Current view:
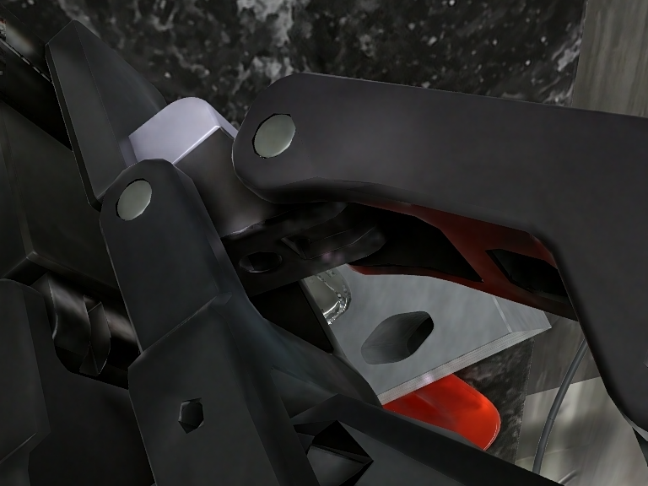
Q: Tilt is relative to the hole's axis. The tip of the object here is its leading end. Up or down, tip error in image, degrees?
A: Down 24°

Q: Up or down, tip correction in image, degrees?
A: Up 24°

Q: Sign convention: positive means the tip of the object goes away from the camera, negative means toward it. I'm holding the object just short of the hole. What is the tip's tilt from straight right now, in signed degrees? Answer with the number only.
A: -3

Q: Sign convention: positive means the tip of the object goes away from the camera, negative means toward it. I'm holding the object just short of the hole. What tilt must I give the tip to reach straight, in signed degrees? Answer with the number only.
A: 3

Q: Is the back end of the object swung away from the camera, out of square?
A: Yes

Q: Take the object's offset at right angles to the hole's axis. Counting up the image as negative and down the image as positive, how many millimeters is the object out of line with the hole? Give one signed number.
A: -6.5 mm

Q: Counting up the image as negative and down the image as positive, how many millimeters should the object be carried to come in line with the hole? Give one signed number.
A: +6.5 mm

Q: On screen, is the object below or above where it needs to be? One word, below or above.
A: above

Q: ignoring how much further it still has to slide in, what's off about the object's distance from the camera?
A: it's too far

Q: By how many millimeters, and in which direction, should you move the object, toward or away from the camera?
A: 10.0 mm toward the camera
